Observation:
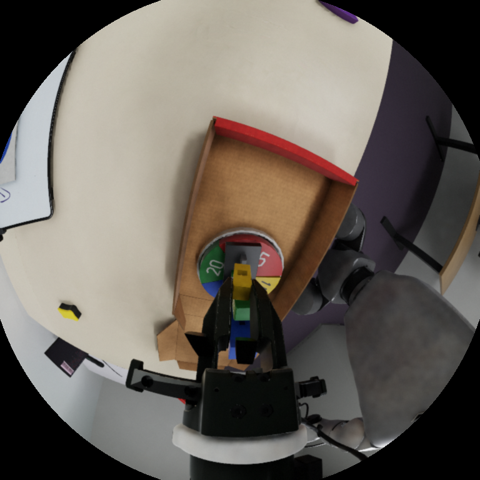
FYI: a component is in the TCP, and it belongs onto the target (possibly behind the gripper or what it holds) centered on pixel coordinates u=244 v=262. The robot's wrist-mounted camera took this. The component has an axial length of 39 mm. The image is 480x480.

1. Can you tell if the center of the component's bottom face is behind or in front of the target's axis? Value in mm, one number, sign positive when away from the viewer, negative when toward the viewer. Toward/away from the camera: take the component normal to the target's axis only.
-8.6
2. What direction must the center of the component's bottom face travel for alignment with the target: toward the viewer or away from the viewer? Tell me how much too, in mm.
away, 8.6 mm
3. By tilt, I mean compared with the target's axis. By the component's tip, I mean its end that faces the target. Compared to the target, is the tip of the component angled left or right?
Right.
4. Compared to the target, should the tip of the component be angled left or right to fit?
Left.
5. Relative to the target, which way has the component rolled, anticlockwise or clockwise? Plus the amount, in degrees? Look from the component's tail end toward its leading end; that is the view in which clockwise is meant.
clockwise, 2 degrees
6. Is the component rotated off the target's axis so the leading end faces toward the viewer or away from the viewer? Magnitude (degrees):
away, 13 degrees
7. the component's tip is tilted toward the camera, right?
no
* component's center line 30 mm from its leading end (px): (241,287)
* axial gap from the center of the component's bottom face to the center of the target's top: 24.2 mm
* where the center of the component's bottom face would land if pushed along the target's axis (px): (238,256)
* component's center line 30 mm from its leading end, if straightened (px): (245,293)
